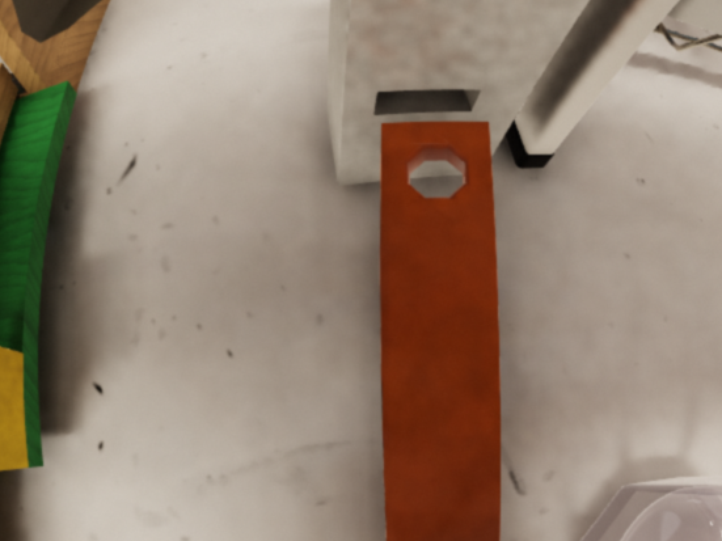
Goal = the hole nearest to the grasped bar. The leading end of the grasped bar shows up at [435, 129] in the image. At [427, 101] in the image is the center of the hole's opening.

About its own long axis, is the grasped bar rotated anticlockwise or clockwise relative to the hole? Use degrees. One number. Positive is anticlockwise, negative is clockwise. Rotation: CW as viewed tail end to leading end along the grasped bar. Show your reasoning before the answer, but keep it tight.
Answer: Across its leading end, its midline runs from [382, 131] to [487, 129]
Matched to the hole, that would run from [382, 125] to [485, 134]
So it's rolled about 12° anticlockwise
Answer: 12

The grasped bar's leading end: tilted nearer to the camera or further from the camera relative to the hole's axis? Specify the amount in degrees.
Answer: 3 degrees nearer

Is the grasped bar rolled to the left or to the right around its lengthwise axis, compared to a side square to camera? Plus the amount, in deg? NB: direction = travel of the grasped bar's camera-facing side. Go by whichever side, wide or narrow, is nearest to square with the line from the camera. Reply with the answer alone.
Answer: 1 degree right

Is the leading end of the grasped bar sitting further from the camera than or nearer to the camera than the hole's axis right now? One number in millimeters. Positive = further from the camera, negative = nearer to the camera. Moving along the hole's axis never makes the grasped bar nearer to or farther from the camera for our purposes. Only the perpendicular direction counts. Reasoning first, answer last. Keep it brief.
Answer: Leading end at [435, 129], hole at [427, 101]
Gap along the axis ≈ 10.1 mm
Pushed straight in, it lands at [426, 97]
Its miss has a component of 4.0 px nearer to the camera
Scale that way ≈ 2.4 px/mm
Offset = 4.0 / 2.4 = 1.7 mm
Answer: -1.7
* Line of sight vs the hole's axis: 52 degrees
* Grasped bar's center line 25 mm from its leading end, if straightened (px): [458, 222]
